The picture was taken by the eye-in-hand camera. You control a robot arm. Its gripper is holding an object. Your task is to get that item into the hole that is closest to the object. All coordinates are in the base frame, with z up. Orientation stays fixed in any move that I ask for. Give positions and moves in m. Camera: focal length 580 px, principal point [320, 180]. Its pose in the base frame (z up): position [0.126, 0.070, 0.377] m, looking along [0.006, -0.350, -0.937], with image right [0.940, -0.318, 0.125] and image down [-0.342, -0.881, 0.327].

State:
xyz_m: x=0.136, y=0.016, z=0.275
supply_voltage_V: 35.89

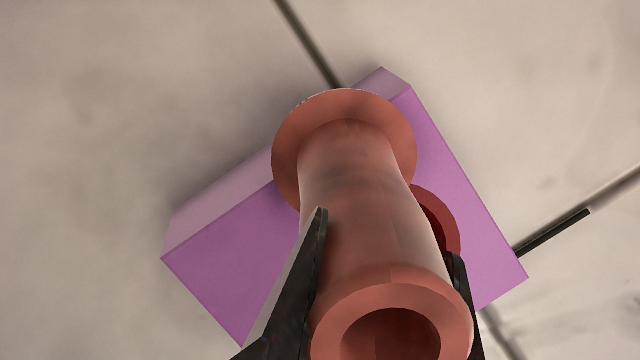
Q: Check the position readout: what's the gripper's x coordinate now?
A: 0.136
